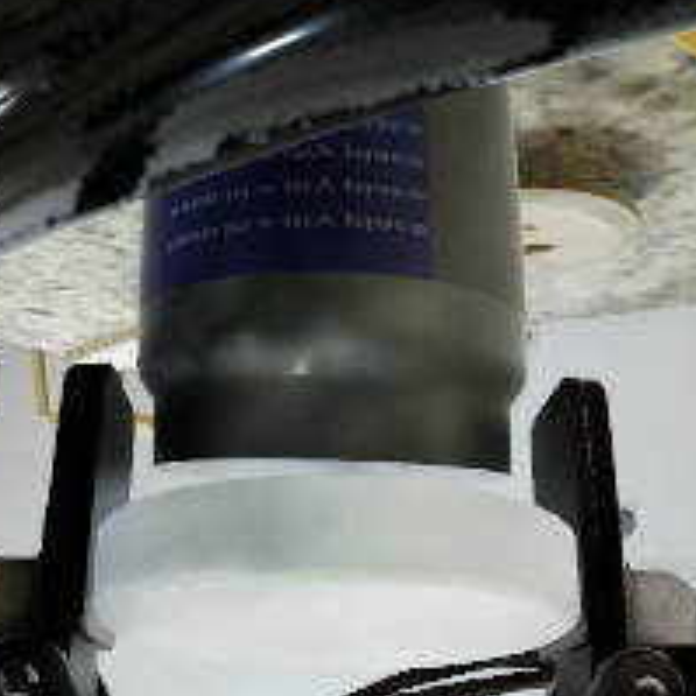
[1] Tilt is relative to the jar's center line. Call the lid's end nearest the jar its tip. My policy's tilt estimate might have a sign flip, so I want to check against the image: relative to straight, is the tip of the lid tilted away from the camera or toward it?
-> The tip is tilted away from the camera.
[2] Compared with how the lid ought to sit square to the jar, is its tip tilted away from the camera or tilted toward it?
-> Away from the camera
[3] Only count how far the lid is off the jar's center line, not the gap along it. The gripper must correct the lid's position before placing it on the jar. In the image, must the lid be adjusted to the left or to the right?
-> To the left
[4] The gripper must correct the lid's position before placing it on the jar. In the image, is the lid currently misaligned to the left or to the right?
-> To the right
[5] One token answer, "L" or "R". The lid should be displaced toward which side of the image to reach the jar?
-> L
